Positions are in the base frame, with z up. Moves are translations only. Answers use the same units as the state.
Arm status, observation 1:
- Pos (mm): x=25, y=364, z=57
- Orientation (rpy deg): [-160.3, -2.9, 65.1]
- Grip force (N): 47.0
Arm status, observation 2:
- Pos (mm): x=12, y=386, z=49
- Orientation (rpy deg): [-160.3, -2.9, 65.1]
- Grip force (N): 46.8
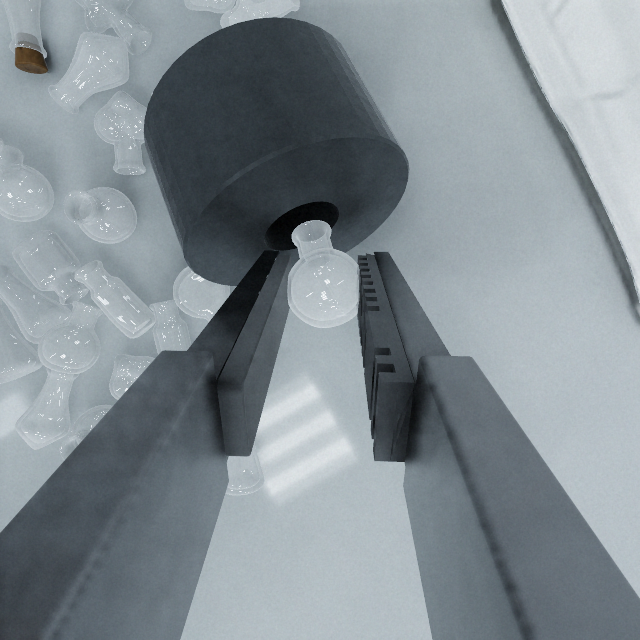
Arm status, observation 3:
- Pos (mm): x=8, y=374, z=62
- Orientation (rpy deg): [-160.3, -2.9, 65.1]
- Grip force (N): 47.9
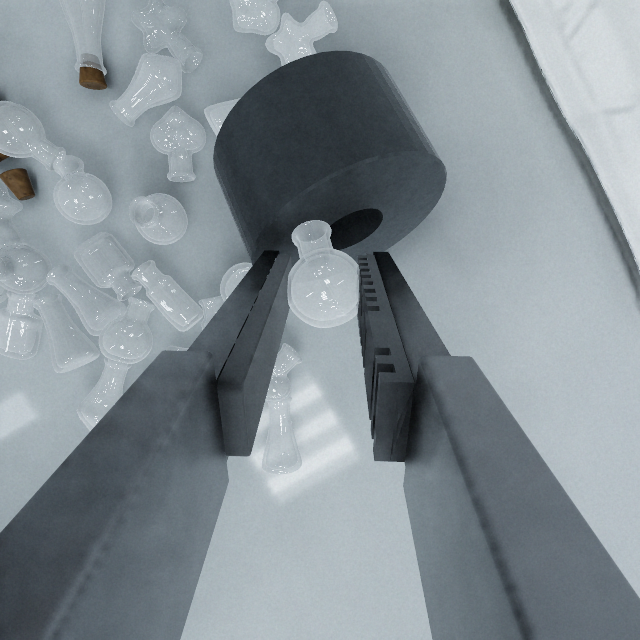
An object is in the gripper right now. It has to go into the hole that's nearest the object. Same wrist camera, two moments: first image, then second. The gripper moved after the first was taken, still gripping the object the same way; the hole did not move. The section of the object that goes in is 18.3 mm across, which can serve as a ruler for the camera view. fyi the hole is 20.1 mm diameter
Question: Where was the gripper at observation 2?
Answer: x=12, y=386, z=49

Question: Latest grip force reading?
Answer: 47.9 N
